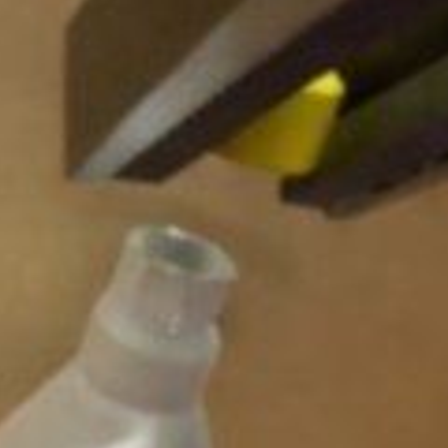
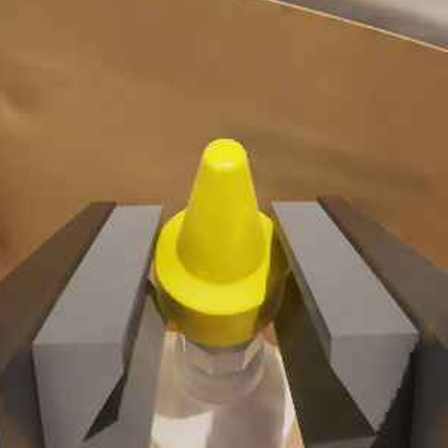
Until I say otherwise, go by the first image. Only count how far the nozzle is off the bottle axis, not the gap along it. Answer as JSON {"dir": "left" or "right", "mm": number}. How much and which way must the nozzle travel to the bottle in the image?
{"dir": "left", "mm": 1.7}
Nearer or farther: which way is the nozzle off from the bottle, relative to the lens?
Nearer
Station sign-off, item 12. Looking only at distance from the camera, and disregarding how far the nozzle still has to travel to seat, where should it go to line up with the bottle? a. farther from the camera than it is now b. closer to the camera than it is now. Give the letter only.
a
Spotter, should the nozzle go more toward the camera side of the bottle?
No
